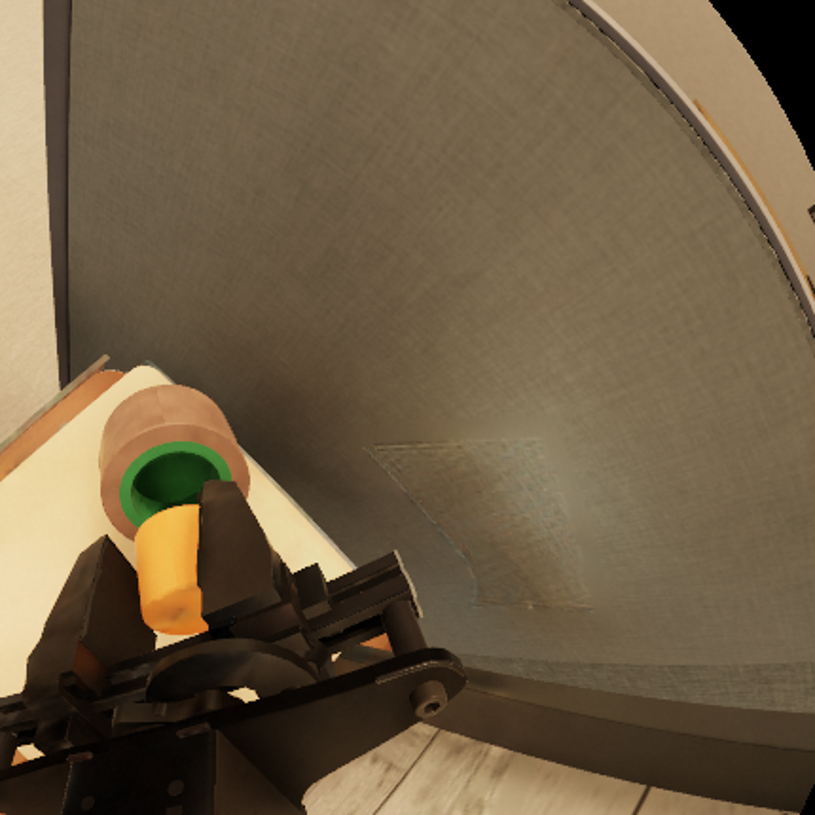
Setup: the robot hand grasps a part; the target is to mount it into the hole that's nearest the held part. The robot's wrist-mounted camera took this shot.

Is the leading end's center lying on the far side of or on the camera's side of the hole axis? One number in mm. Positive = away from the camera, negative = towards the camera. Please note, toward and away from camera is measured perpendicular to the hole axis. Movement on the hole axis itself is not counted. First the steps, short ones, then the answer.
Leading end at [182, 535], hole at [176, 492]
Gap along the axis ≈ 18.2 mm
Pushed straight in, it lands at [175, 499]
Its miss has a component of 7.2 px away from the camera
Scale that way ≈ 2.72 px/mm
Offset = 7.2 / 2.72 = 2.6 mm
Answer: +2.6
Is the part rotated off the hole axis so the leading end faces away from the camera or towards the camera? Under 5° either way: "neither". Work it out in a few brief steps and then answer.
If it were straight, the part would be seen about 38° from end-on
It's seen about 52° from end-on
Its back end leans 52 - 38 = 14° away from the camera, so its leading end points towards the camera
Answer: Towards
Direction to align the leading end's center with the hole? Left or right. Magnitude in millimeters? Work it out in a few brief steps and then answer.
Leading end at [182, 535], hole at [176, 492]
Gap along the axis ≈ 18.2 mm
Pushed straight in, it lands at [175, 499]
Its miss has a component of 2.8 px left
Scale that way ≈ 3.26 px/mm
Offset = 2.8 / 3.26 = 0.9 mm
Answer: Right, 0.9 mm
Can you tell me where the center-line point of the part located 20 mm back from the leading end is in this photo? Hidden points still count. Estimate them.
[193, 595]
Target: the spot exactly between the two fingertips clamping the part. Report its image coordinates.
[178, 546]
